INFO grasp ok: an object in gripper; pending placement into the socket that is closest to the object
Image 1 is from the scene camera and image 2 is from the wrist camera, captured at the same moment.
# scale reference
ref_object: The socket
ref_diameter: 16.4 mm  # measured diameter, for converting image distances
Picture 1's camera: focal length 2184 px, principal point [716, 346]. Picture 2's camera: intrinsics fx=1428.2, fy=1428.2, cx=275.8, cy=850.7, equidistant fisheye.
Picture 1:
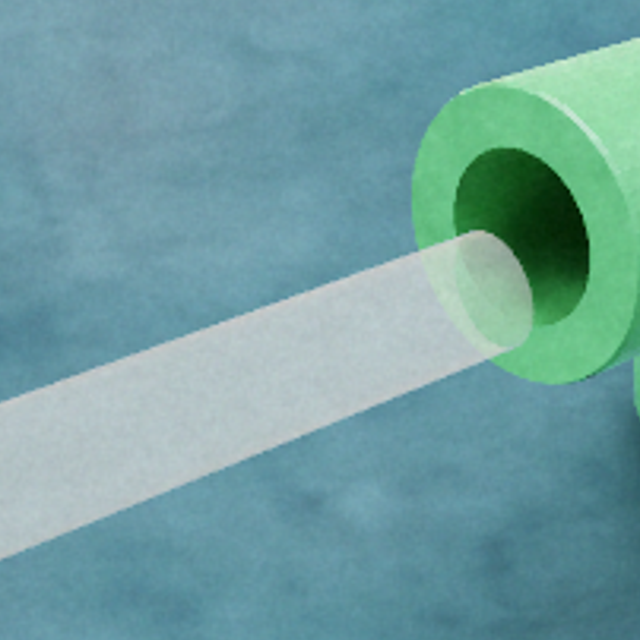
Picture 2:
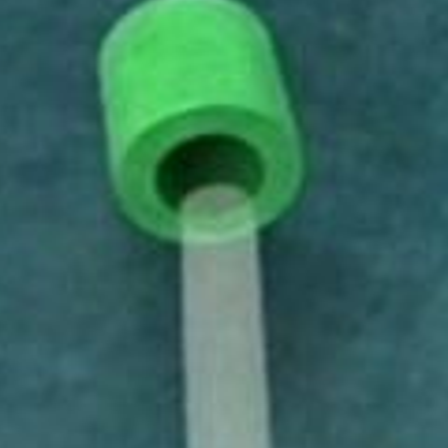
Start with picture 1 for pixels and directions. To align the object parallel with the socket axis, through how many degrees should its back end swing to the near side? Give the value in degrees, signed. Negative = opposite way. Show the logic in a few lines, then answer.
If it were straight, the object would be seen about 48° from end-on
It's seen about 56° from end-on
Its back end leans 56 - 48 = 8° to the far side, so its leading end points to the near side
=> 8

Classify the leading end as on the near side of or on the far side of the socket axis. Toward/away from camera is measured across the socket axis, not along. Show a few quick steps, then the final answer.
Picture 1: leading end at [493, 290], socket at [520, 237]
Picture 2: leading end at [218, 210], socket at [209, 176]
Let g be the gap along the axis, d the offset away from picture 1's camera, and s the offset downward in picture 1
s ≈ 3.5 mm
In picture 1 it looks 3.9 mm out along the axis: 0.73 g + 0.68 d - 0.01 s = 3.9
In picture 2 it looks 0.2 mm across the axis (right is positive): -0.78 d + 0.63 s = 0.2
Solving: g = 3.0 mm, d = 2.6 mm
=> far side

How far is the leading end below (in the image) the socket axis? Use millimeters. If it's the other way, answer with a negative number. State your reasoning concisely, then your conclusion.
Leading end at [493, 290], socket at [520, 237]
Gap along the axis ≈ 3.0 mm
Pushed straight in, it lands at [516, 281]
Its miss has a component of 39.3 px toward the bottom of the picture
Scale that way ≈ 11.22 px/mm
Offset = 39.3 / 11.22 = 3.5 mm
=> 3.5
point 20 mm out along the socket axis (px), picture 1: [353, 299]
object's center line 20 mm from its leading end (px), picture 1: [305, 362]
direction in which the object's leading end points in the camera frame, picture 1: [0.71, -0.32, 0.62]
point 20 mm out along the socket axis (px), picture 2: [228, 266]
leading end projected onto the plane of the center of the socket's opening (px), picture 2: [215, 197]
